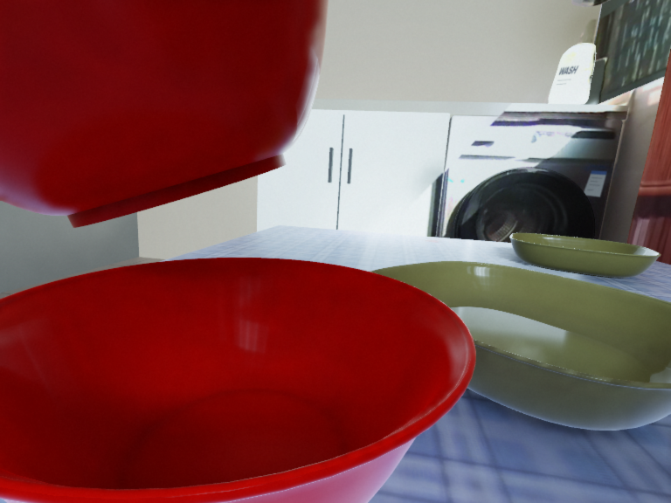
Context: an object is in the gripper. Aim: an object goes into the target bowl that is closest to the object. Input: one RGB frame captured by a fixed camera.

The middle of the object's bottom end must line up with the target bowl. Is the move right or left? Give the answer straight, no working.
Right
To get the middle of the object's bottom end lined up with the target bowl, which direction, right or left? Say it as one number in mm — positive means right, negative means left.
12.9
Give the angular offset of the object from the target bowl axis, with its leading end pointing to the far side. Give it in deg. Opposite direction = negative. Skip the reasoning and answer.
2
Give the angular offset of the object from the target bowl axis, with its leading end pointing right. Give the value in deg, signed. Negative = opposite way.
20
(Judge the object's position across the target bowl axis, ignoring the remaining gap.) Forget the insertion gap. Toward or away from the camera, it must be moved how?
Toward the camera
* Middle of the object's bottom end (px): (189, 191)
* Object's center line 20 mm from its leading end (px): (158, 114)
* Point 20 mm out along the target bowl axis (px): (243, 226)
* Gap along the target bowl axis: 27.2 mm
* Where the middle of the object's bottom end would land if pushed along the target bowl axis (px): (191, 288)
